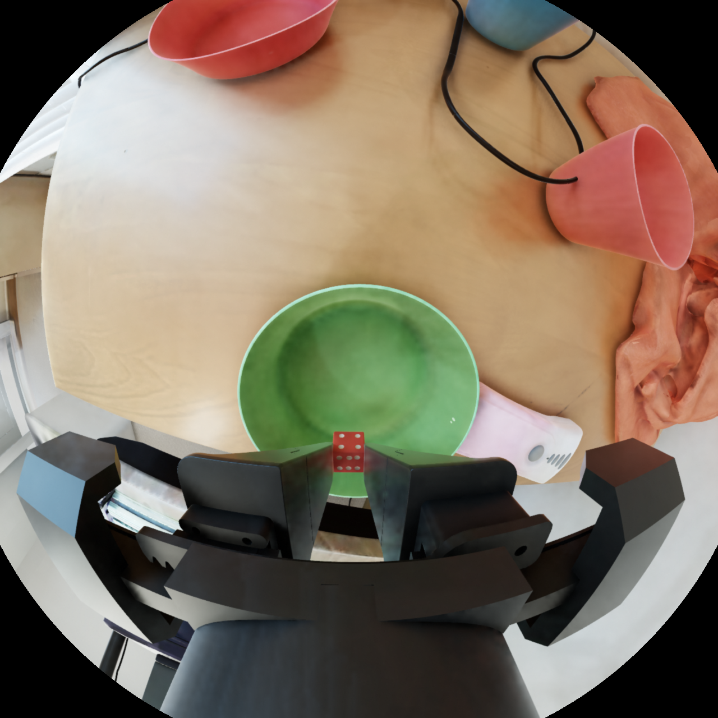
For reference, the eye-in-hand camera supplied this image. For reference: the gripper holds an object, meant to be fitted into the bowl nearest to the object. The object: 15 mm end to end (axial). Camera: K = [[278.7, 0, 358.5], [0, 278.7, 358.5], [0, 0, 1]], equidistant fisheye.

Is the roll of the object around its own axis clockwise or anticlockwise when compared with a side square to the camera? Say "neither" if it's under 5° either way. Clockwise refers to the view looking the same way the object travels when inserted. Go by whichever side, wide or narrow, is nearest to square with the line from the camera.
neither
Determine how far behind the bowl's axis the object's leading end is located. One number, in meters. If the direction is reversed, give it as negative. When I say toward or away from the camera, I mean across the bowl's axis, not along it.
0.0152
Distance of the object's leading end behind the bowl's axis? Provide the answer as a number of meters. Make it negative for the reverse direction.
0.0152
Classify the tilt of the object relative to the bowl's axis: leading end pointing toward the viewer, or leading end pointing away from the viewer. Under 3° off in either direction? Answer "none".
Toward
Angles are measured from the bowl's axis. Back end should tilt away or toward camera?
toward
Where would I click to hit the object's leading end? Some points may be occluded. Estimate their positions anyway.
[348, 441]
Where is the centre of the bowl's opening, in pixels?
[359, 413]
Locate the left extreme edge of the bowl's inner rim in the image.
[242, 414]
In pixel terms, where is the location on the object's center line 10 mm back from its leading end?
[348, 456]
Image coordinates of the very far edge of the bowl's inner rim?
[361, 495]
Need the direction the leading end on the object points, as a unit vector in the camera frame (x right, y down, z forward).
[-0.02, -0.44, 0.90]
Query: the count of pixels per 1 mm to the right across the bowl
2.1
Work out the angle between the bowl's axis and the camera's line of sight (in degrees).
32
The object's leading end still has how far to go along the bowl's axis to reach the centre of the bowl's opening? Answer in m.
0.0017 m
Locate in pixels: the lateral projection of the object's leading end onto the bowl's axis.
[359, 415]
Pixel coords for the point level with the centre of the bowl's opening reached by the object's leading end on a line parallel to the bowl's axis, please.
[348, 439]
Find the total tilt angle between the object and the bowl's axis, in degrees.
6
